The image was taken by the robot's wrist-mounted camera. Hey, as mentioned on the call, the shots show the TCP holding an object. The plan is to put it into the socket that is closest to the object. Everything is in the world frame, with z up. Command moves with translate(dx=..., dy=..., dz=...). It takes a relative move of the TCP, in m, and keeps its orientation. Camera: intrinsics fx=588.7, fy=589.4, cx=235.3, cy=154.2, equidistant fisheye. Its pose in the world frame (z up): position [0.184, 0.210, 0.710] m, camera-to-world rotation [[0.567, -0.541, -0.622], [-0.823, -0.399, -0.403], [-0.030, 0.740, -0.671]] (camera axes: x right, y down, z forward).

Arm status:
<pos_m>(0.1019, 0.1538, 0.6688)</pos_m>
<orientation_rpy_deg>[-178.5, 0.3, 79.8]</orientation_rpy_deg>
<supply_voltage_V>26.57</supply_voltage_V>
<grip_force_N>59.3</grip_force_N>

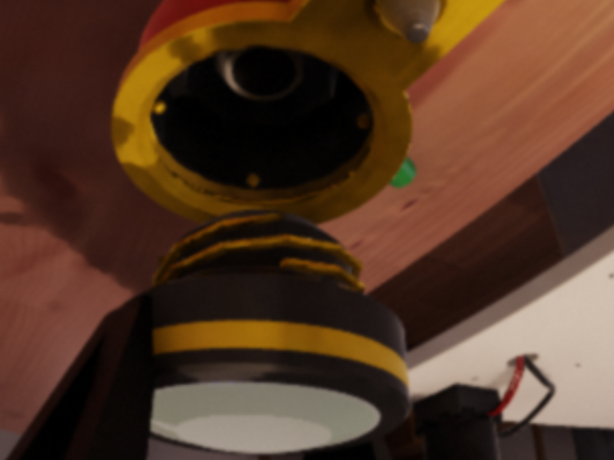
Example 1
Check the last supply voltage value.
26.57 V
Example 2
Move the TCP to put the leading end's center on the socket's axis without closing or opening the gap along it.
translate(dx=0.0171, dy=0.0123, dz=0.0000)
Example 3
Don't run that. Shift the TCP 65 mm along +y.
translate(dx=0.0000, dy=0.0650, dz=0.0000)
